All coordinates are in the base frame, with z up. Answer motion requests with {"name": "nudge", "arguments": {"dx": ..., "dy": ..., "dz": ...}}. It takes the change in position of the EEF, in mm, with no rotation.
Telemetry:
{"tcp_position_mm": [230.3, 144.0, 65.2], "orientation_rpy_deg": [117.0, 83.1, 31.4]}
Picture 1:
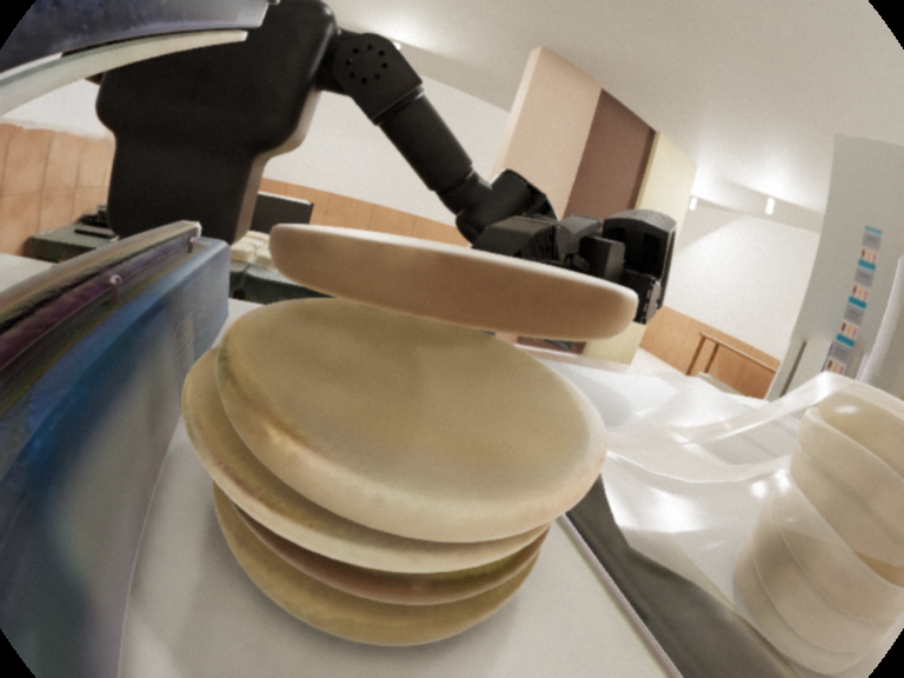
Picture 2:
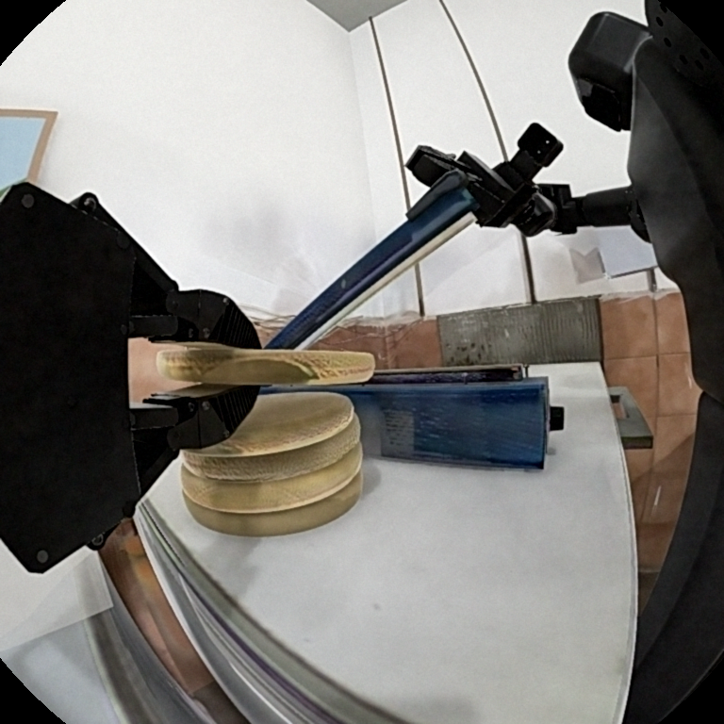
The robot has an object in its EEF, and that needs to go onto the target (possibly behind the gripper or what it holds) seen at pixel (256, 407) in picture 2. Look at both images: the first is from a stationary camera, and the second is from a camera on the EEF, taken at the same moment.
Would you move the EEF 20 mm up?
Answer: {"name": "nudge", "arguments": {"dx": 0.0, "dy": 0.0, "dz": 20.0}}
